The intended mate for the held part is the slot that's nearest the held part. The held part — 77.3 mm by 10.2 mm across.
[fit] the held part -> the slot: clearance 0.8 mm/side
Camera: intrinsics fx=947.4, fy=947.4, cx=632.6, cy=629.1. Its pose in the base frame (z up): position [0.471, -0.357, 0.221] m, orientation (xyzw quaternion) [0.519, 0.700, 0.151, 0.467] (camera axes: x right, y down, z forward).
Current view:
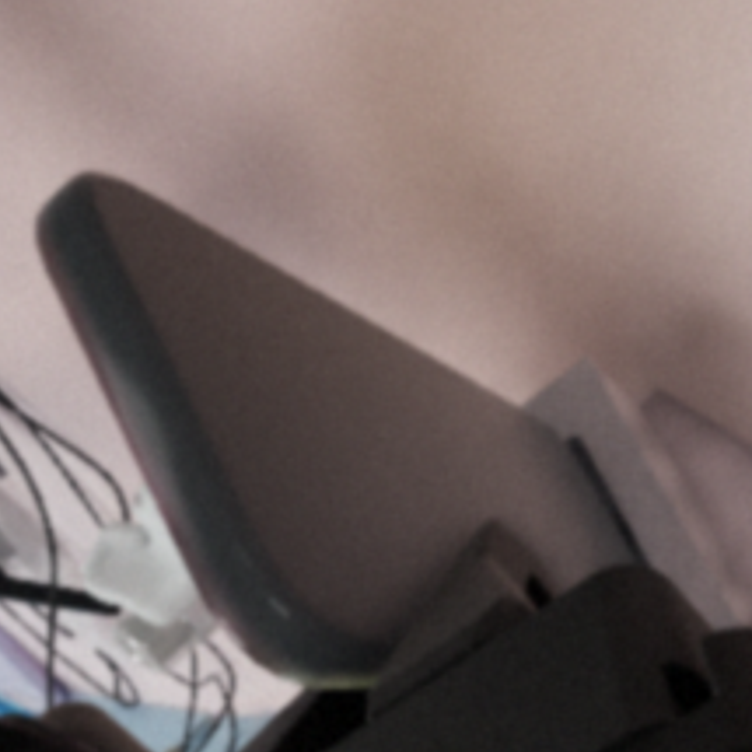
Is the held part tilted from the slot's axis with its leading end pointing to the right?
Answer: No
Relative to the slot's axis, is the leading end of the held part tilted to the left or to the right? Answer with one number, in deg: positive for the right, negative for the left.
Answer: -4
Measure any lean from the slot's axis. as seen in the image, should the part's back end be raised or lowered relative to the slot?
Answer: it should be raised.
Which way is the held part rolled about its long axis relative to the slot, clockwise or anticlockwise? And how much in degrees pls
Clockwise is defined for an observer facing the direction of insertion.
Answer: Clockwise, 1°
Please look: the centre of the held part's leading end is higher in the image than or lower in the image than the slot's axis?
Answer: Lower
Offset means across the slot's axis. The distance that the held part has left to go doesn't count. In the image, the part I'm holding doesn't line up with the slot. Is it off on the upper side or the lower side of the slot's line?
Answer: lower
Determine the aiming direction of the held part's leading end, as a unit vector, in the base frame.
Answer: [0.78, 0.03, -0.63]
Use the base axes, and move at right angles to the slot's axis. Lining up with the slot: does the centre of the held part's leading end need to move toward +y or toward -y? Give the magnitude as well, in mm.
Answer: -y, 1.9 mm
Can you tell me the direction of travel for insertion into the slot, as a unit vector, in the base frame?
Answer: [0.83, 0.18, -0.53]
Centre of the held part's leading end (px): [611, 548]
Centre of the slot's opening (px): [617, 545]
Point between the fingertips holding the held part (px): [483, 562]
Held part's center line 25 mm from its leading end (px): [578, 538]
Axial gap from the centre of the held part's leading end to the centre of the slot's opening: 6.2 mm
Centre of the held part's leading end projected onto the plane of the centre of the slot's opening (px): [620, 554]
